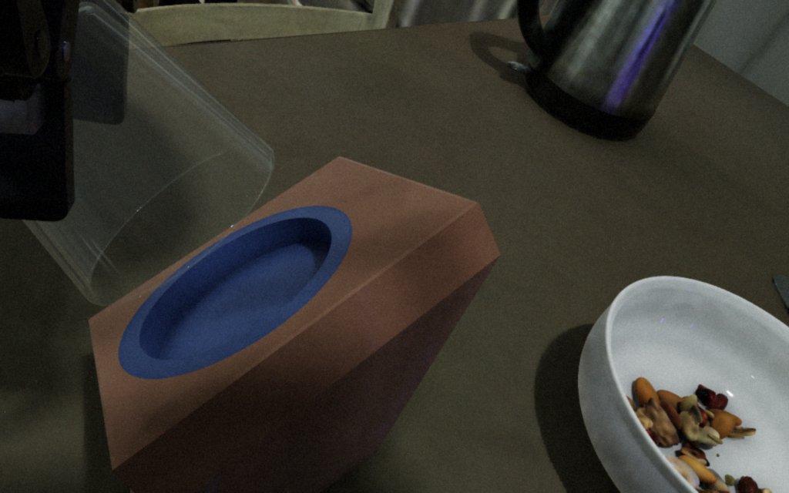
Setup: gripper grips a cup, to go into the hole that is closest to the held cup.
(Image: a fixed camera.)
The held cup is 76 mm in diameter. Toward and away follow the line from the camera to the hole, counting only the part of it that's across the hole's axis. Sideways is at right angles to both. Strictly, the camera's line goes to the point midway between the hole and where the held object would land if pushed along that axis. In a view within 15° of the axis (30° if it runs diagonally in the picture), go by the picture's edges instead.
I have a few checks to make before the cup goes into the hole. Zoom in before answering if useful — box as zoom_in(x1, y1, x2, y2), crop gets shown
zoom_in(30, 33, 490, 493)
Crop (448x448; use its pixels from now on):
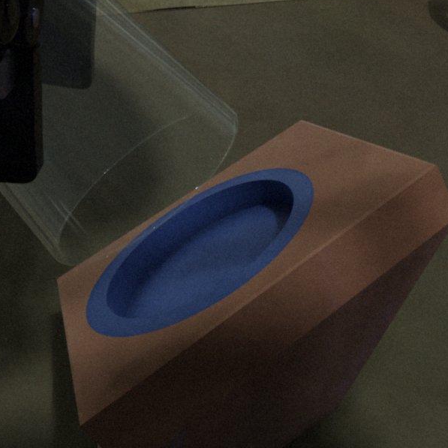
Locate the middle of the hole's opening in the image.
(200, 241)
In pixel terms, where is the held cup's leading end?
(146, 180)
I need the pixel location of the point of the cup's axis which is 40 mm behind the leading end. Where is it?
(59, 86)
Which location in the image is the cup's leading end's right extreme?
(232, 110)
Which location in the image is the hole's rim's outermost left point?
(106, 303)
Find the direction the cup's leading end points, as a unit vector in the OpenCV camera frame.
[0.48, 0.69, 0.55]
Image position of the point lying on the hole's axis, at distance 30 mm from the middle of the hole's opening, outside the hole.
(154, 175)
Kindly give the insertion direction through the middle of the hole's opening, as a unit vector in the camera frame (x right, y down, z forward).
[0.41, 0.79, 0.47]
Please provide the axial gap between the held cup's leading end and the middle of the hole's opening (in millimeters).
30.6 mm
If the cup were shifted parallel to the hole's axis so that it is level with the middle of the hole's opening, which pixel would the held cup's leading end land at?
(194, 247)
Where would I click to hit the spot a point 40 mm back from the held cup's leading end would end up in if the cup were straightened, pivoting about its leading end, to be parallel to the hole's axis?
(73, 76)
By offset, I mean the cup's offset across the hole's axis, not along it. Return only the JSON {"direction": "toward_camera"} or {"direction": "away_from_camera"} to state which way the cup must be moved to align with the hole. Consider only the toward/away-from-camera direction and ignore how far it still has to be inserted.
{"direction": "away_from_camera"}
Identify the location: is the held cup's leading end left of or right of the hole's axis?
Left
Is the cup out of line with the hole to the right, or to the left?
left
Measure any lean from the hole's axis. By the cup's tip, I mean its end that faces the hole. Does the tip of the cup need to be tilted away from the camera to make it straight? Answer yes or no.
no
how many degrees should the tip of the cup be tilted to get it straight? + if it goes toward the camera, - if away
+4°
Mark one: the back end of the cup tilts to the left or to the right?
left
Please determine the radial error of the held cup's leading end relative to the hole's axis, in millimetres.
3.5 mm
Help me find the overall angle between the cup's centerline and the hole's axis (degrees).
8 degrees
